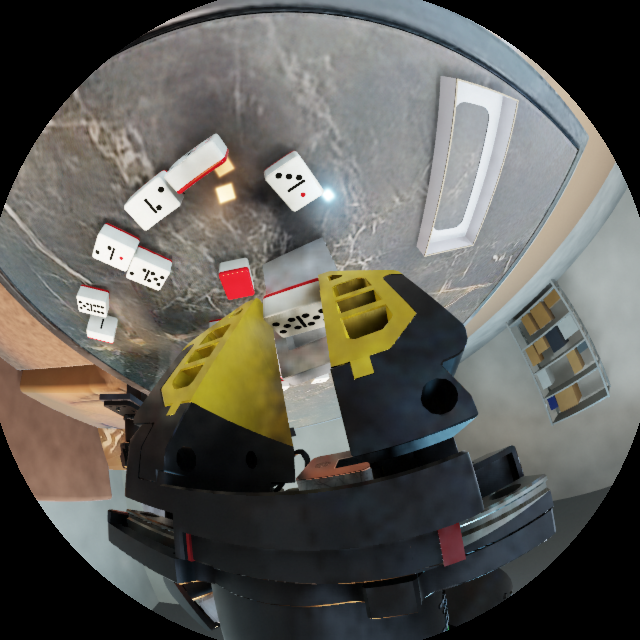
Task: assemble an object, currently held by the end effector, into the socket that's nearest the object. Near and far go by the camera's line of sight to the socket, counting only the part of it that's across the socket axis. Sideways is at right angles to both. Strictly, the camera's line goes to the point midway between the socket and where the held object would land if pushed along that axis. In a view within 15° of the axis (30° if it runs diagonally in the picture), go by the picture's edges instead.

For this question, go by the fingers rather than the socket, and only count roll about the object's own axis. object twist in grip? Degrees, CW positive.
+2°
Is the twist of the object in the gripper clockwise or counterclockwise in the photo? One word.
clockwise
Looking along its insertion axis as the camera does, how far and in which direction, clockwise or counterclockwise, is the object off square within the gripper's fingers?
It's 2° clockwise off square in the fingers.
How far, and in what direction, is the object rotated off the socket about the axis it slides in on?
7 degrees clockwise
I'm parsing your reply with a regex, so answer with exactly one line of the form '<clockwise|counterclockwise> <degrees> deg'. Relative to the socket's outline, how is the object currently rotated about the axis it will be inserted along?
clockwise 7 deg
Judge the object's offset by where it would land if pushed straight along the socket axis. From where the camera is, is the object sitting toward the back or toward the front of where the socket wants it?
front
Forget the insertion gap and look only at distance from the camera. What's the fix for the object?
Move it away from the camera.
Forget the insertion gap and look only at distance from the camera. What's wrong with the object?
Too close to the camera.
